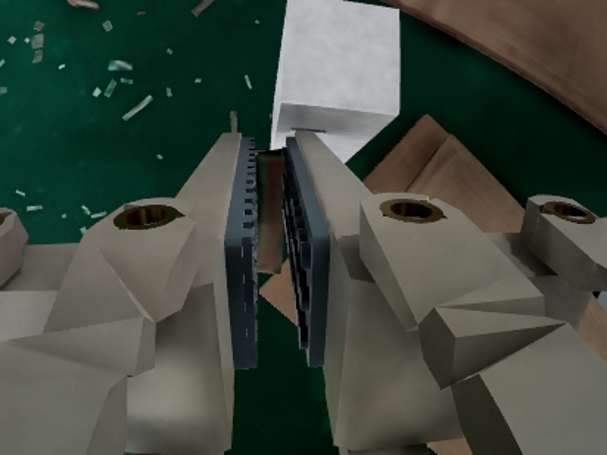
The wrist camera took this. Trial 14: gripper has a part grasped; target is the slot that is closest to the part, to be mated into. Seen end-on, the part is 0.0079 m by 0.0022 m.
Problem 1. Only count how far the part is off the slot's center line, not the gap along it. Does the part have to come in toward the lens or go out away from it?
out
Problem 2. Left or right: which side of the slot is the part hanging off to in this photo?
left
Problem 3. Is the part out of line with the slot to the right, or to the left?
left
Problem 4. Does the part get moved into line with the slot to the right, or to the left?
right
